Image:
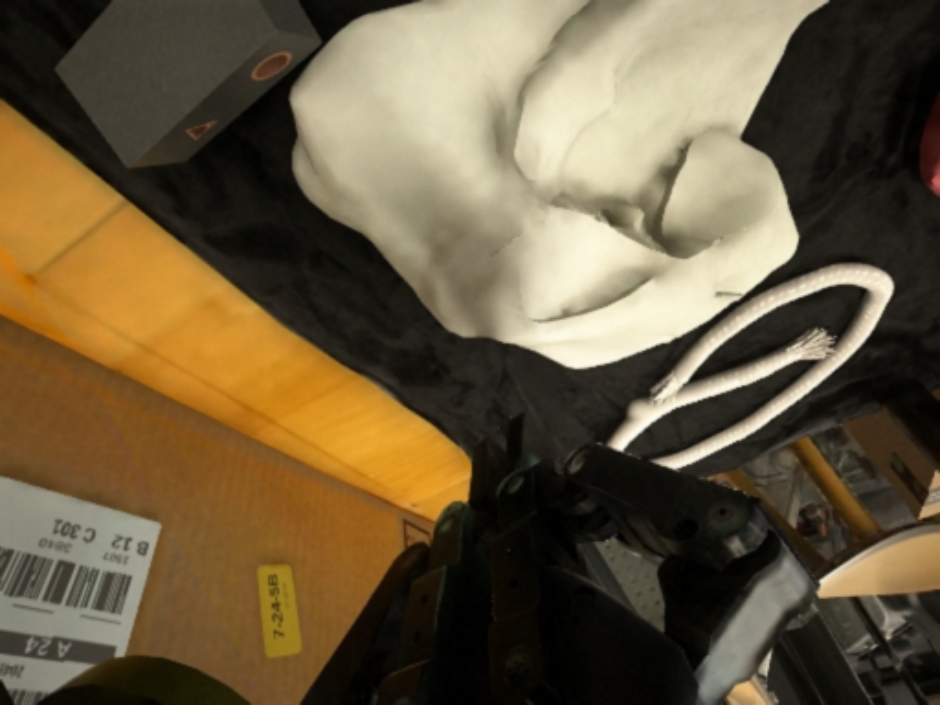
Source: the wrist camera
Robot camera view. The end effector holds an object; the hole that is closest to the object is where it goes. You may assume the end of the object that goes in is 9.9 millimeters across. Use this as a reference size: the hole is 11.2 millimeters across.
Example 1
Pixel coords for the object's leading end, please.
(502, 418)
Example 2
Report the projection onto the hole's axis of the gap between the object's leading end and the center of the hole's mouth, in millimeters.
140.0
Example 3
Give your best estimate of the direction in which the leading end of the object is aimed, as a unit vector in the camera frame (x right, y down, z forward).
[-0.52, -0.84, 0.16]
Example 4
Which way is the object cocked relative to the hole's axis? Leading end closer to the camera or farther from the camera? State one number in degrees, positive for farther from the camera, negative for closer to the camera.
24
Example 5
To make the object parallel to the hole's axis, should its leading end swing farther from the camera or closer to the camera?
closer
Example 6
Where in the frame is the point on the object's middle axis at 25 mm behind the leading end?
(537, 476)
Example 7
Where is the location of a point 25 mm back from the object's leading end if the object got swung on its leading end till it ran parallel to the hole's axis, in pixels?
(533, 469)
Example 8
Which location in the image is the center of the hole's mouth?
(271, 66)
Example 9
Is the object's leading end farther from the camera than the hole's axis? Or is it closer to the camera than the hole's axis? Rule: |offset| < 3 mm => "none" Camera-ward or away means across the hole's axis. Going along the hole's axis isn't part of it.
none
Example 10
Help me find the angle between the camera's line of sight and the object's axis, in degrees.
89
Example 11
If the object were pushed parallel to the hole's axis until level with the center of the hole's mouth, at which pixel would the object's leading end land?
(280, 63)
